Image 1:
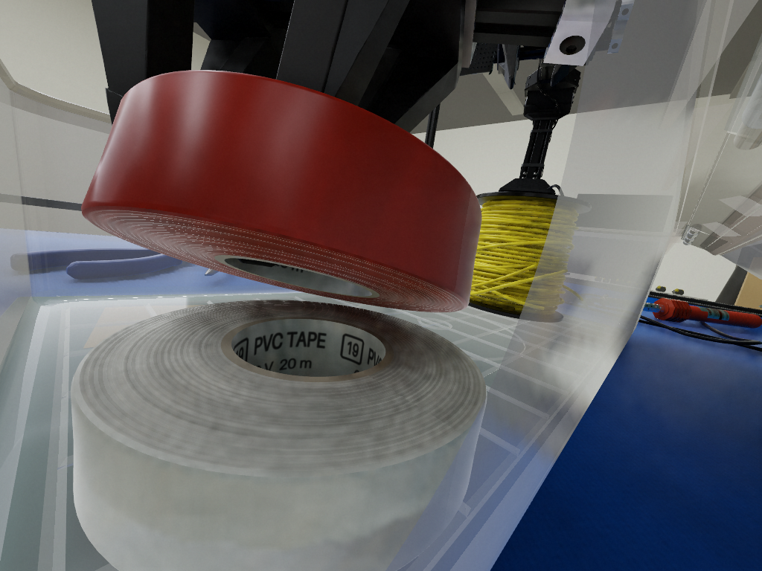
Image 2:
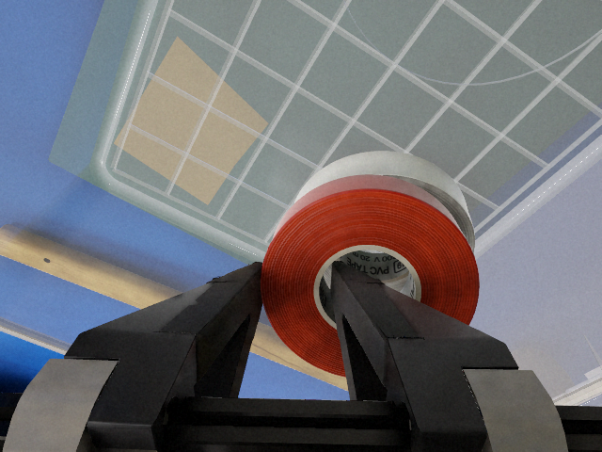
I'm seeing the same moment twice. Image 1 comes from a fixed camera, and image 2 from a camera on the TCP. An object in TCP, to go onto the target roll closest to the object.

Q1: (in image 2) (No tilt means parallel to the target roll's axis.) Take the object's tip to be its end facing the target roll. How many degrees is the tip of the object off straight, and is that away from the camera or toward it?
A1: 18.0°, away from the camera
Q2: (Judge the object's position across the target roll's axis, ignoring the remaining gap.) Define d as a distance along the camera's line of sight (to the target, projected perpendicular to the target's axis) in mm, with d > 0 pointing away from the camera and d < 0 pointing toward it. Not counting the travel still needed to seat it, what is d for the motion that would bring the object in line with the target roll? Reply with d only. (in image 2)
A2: 3.5
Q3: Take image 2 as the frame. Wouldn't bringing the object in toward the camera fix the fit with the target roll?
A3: No
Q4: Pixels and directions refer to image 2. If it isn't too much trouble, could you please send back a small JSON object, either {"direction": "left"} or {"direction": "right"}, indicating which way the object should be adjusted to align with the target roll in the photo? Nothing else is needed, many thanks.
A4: {"direction": "right"}
